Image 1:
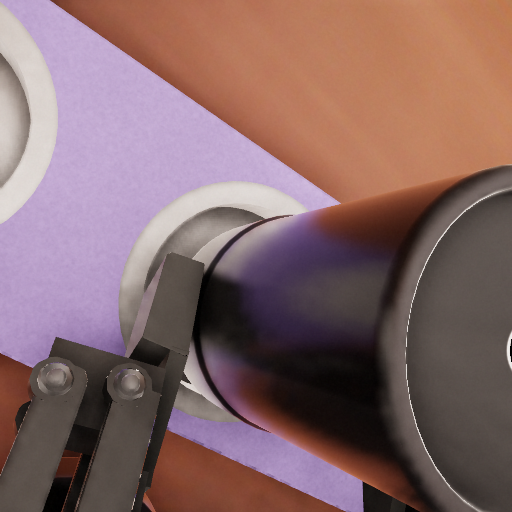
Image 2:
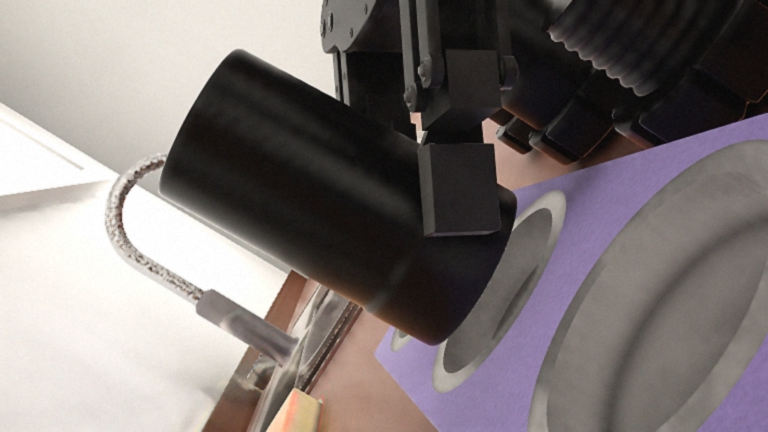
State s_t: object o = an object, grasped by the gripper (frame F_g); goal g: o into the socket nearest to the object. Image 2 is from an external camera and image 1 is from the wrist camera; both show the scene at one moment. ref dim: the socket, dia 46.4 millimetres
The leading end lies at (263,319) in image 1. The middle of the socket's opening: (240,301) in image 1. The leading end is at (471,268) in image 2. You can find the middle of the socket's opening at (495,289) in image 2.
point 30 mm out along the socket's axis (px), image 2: (390,224)
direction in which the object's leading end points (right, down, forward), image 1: [-0.38, 0.06, 0.92]
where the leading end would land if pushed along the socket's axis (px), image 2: (493,282)
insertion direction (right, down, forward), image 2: [0.85, 0.53, 0.07]

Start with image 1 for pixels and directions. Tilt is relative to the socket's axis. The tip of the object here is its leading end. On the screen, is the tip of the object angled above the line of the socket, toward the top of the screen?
No

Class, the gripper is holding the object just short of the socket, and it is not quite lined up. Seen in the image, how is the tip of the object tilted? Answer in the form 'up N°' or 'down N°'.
down 4°
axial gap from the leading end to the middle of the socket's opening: 6.8 mm
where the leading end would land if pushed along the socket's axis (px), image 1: (252,315)

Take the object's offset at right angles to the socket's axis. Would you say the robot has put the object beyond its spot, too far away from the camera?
Yes

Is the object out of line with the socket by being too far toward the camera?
No
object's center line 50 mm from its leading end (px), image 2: (292,171)
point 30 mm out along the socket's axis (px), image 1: (296,315)

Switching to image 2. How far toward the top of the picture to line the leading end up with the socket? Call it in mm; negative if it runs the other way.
-1.1

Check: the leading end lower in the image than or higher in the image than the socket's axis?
higher
